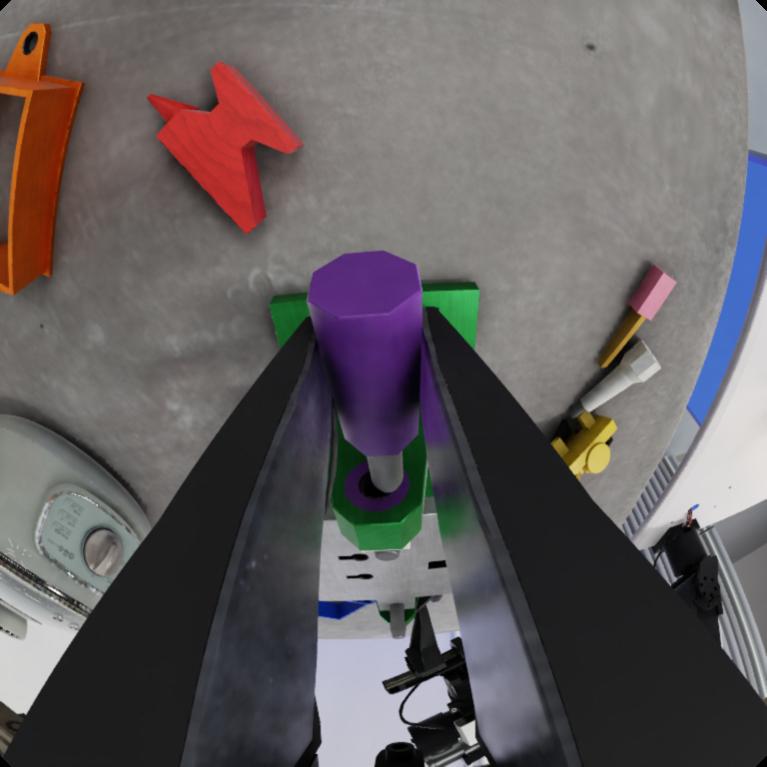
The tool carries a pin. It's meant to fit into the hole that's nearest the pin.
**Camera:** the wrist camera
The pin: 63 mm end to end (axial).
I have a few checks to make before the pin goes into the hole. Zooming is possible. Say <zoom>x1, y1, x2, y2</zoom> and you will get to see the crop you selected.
<zoom>280, 360, 480, 560</zoom>
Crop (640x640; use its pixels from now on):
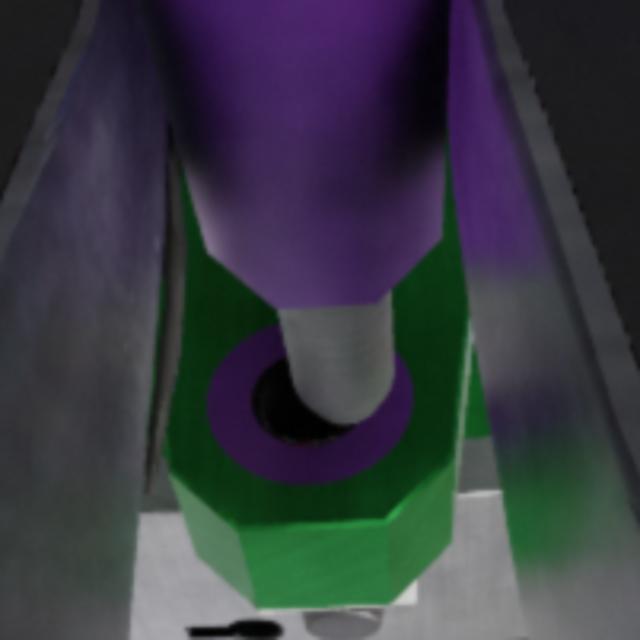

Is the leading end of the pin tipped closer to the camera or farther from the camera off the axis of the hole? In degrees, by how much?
Farther, 14°

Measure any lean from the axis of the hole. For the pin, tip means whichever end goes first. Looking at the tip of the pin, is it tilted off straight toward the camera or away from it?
Away

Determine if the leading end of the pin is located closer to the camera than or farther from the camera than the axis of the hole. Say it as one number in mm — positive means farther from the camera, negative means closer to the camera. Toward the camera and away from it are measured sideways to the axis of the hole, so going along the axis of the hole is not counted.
-3

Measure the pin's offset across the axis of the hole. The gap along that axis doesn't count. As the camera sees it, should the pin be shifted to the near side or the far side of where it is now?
the far side

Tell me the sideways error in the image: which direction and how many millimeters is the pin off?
Right, 3 mm

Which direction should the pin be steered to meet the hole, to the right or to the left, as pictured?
It should be steered to the left.
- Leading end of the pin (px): (345, 392)
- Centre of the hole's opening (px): (310, 398)
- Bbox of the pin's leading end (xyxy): [305, 356, 385, 429]
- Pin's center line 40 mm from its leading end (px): (310, 99)
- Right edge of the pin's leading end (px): (385, 386)
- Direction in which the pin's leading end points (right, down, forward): [0.06, 0.62, 0.78]
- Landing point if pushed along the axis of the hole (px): (349, 424)
